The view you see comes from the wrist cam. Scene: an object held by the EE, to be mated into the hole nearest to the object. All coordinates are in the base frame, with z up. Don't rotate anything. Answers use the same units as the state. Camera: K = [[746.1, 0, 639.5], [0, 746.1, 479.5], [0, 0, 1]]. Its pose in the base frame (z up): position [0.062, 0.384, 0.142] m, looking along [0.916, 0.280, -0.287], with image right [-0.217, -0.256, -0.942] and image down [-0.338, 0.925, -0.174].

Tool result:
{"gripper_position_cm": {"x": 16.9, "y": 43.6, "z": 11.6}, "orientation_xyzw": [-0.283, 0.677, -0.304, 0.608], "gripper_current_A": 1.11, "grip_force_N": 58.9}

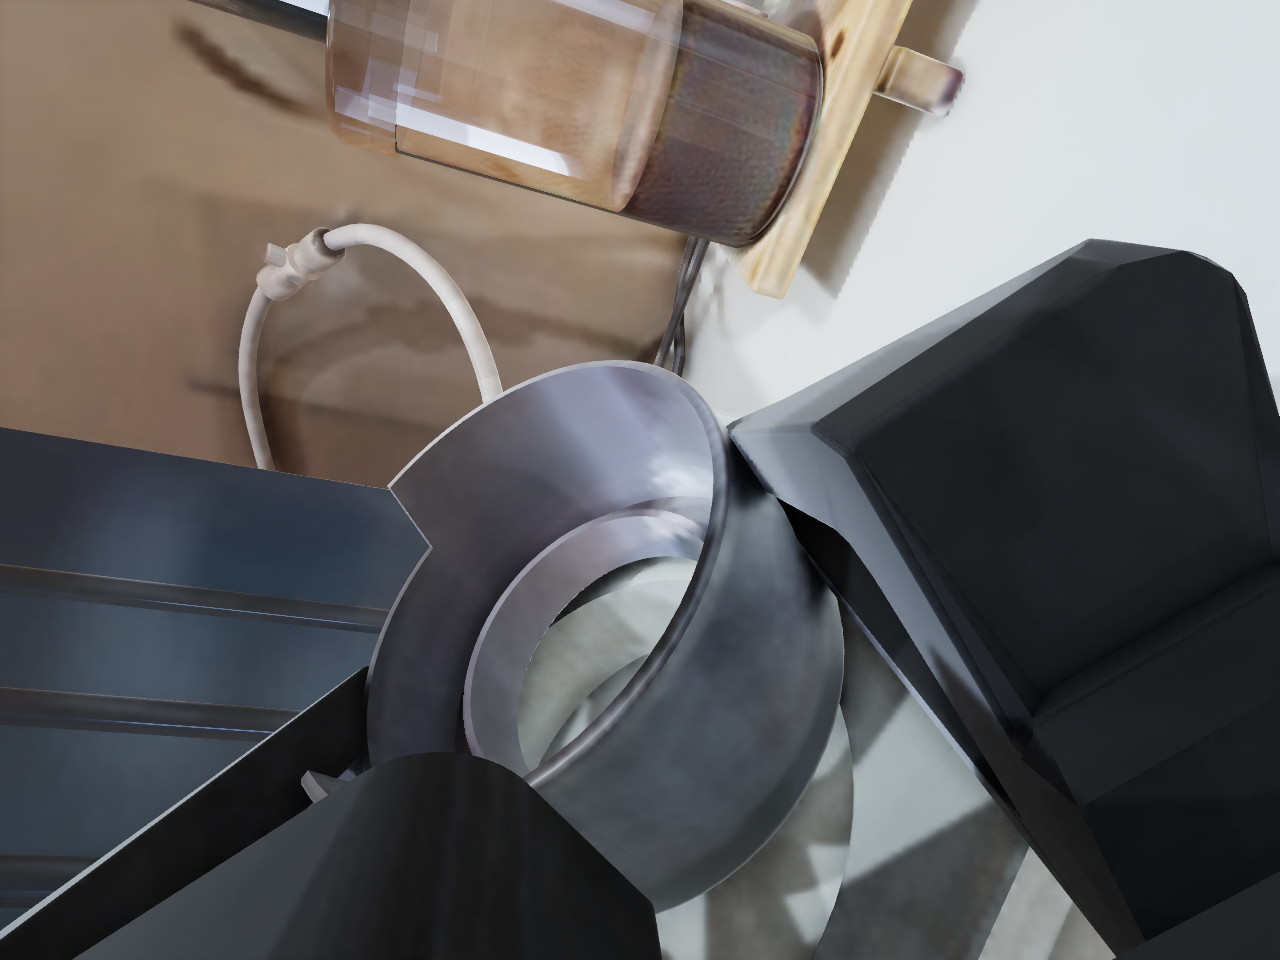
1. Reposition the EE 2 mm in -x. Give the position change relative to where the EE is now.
{"x": -0.2, "y": 0.0, "z": 0.0}
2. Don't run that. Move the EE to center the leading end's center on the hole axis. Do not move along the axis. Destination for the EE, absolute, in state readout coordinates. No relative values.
{"x": 15.7, "y": 44.7, "z": 12.0}
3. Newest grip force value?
58.9 N
